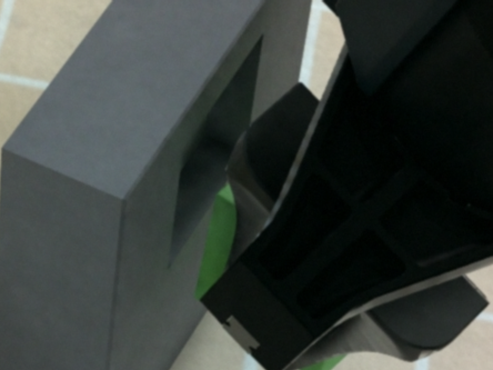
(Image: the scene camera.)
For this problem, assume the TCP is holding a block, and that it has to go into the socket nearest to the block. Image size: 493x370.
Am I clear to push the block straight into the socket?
Not yet. Tilt the block's back end 10.3° up in the image and 6.9° away from the camera, pivoting on its leading end. Roll it 2.3° counterclockwise, as seen from its back end. Shift the block 7.3 mm up in the image and 5.2 mm toward the camera. Then slide it straight in.
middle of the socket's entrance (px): x=215, y=152
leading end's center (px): x=251, y=204
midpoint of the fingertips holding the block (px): x=301, y=282
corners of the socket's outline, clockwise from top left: x=263, y=31, x=245, y=153, x=167, y=270, x=182, y=150
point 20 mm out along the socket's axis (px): x=299, y=187
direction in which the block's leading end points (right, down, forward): [-0.78, -0.54, 0.34]
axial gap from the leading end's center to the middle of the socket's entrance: 10.7 mm
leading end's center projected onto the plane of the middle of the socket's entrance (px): x=207, y=185
